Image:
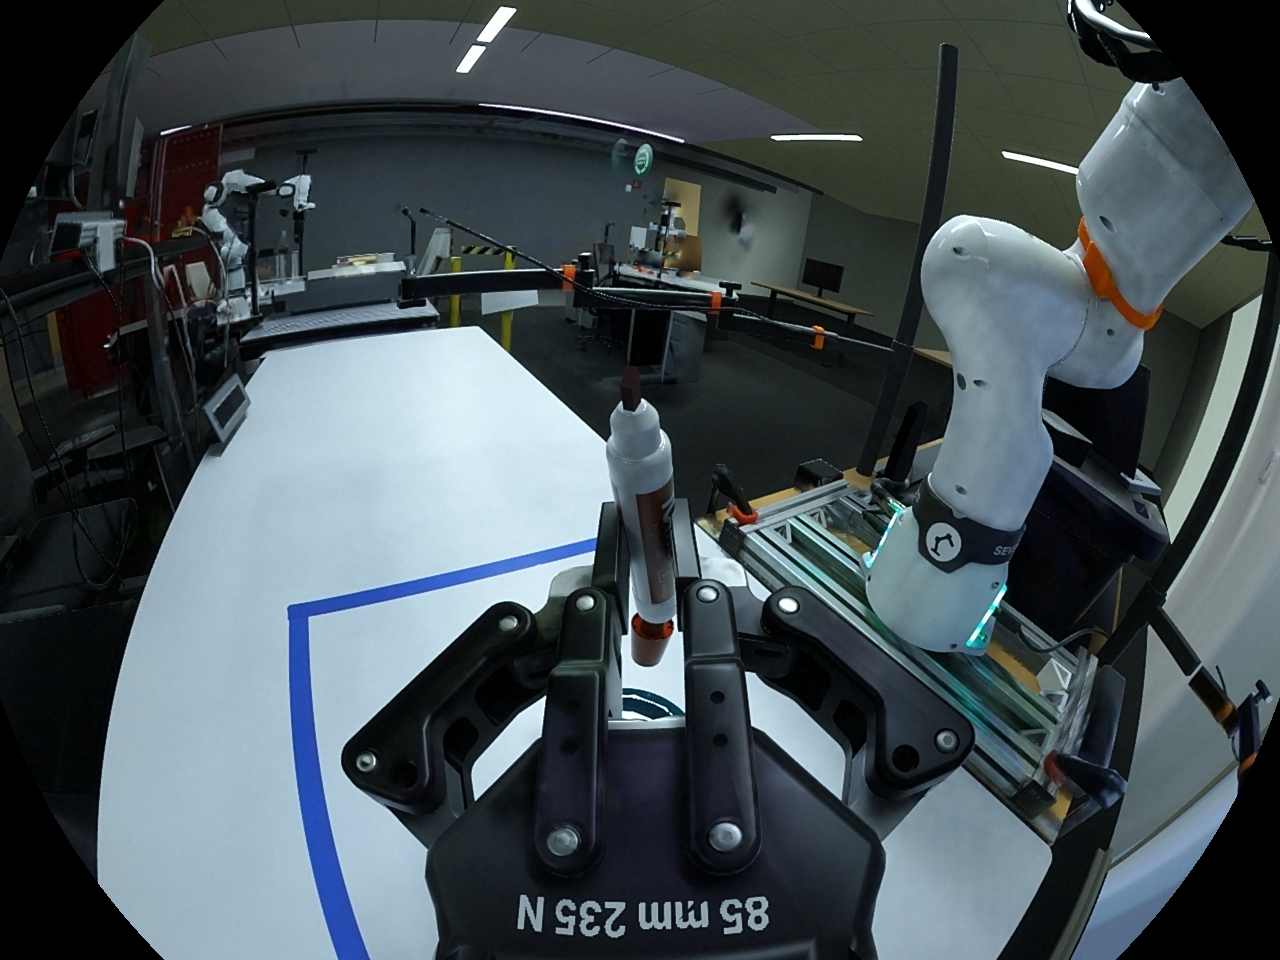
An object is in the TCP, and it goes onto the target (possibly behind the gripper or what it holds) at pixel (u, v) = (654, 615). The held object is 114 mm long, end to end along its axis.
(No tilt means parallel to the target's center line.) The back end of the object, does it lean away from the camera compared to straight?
No

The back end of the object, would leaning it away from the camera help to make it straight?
Yes

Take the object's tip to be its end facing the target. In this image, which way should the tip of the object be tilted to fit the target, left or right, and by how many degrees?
Left, 8 degrees
